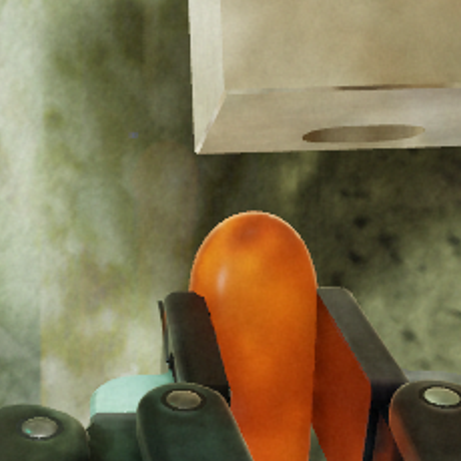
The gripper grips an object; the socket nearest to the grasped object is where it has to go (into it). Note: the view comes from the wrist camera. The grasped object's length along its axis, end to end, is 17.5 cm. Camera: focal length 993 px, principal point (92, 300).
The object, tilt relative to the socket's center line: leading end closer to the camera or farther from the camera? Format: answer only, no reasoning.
closer

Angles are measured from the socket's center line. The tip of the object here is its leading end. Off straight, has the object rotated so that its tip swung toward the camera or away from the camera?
Toward the camera

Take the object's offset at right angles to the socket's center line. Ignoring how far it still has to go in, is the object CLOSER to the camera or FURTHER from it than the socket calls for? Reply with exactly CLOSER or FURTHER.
CLOSER

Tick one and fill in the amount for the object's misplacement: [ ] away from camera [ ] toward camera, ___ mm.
Toward camera, 18.5 mm

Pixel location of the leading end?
(251, 211)

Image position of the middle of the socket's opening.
(362, 134)

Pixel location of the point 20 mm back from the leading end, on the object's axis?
(256, 329)

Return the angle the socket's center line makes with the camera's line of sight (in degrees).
77

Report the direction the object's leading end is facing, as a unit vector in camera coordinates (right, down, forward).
[-0.04, -1.00, -0.01]

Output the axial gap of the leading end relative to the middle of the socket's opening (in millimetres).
15.9

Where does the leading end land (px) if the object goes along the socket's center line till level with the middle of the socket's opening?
(247, 118)

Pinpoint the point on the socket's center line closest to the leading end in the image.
(367, 220)
